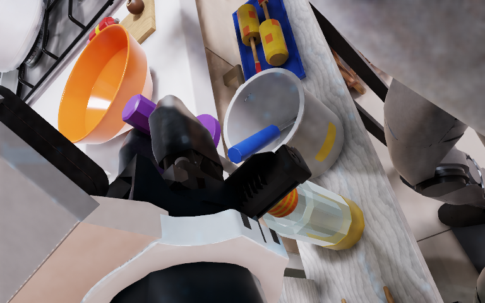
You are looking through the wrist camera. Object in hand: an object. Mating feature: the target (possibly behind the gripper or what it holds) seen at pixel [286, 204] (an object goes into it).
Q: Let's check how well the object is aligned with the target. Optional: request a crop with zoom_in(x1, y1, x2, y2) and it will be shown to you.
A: zoom_in(190, 140, 340, 290)
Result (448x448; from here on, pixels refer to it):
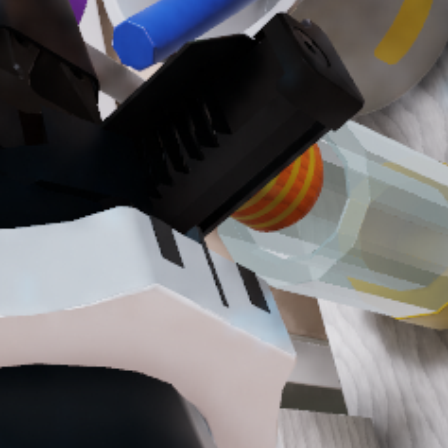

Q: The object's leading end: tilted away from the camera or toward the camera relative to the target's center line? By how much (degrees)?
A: Toward, 8°

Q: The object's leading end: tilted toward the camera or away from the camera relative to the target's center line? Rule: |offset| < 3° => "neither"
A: Toward

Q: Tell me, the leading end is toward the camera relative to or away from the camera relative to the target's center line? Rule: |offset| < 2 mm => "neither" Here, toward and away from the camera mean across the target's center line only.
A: Toward

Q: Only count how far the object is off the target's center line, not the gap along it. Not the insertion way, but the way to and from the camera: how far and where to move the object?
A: 8.9 mm farther from the camera

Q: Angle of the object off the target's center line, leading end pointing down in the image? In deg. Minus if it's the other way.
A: +8

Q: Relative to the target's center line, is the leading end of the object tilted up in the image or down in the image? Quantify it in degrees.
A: Down, 8°
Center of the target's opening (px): [288, 193]
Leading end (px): [287, 186]
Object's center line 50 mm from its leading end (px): [144, 98]
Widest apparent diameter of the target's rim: 137 px
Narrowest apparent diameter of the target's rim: 111 px
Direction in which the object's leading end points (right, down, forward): [0.68, 0.45, 0.58]
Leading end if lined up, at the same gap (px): [257, 182]
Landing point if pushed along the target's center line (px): [318, 197]
